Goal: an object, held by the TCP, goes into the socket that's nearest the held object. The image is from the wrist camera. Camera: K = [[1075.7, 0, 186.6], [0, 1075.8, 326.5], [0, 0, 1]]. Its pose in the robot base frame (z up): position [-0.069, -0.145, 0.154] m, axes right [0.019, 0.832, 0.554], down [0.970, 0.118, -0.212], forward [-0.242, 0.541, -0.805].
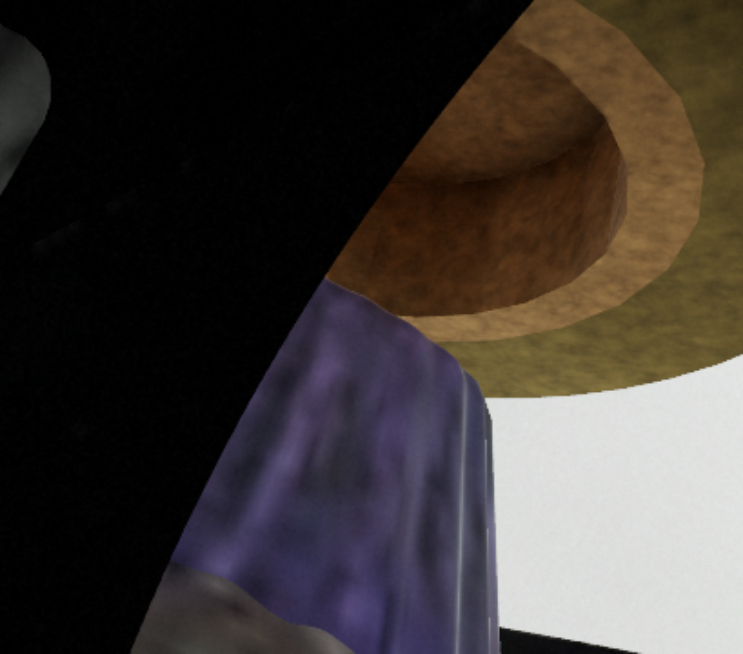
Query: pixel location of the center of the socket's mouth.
[341, 181]
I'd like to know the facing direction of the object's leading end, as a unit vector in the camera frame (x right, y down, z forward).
[0.43, -0.88, 0.20]
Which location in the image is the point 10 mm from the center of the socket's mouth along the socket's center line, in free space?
[313, 286]
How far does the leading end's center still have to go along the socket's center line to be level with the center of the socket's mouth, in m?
0.0146 m
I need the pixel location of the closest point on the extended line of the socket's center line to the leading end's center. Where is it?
[299, 339]
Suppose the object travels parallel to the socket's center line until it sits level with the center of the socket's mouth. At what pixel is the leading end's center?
[343, 162]
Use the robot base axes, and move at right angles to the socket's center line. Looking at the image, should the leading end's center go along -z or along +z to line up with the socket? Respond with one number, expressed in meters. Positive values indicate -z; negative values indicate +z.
0.0019
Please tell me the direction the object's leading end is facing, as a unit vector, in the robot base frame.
[-0.89, 0.36, 0.26]
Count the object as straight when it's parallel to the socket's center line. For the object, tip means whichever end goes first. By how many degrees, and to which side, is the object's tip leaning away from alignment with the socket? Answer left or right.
9 degrees, right
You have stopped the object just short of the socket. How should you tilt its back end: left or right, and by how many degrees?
Right, 9°
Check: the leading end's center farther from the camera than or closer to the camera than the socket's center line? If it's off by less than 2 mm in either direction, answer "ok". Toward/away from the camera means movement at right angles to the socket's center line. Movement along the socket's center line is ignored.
Closer
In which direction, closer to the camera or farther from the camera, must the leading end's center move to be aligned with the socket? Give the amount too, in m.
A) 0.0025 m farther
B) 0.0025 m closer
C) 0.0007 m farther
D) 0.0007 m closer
A
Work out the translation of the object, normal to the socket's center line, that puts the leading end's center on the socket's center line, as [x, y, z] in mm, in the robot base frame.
[0.6, 1.5, -1.9]
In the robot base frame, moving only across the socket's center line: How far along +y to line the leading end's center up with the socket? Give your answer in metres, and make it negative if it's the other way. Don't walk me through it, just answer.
0.0015
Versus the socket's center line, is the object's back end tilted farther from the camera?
Yes
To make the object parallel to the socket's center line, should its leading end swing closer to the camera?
No
